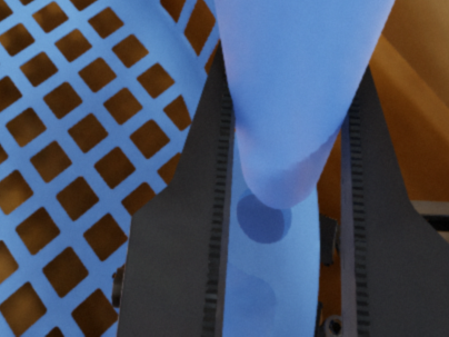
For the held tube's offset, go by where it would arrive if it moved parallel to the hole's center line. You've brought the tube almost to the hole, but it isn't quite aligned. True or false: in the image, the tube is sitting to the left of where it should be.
True
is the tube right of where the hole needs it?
no
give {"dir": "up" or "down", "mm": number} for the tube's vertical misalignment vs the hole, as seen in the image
{"dir": "up", "mm": 2.2}
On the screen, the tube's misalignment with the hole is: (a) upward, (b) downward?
(a) upward
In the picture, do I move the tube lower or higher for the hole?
Move it lower in the picture.
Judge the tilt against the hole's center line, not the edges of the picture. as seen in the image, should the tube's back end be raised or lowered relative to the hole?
it should be raised.
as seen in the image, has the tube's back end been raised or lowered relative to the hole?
it's been lowered.
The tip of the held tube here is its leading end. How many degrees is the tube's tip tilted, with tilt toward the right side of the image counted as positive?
10°
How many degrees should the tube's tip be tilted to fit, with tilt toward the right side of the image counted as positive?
-10°
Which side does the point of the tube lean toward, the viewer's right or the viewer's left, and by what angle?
The viewer's right, 10°
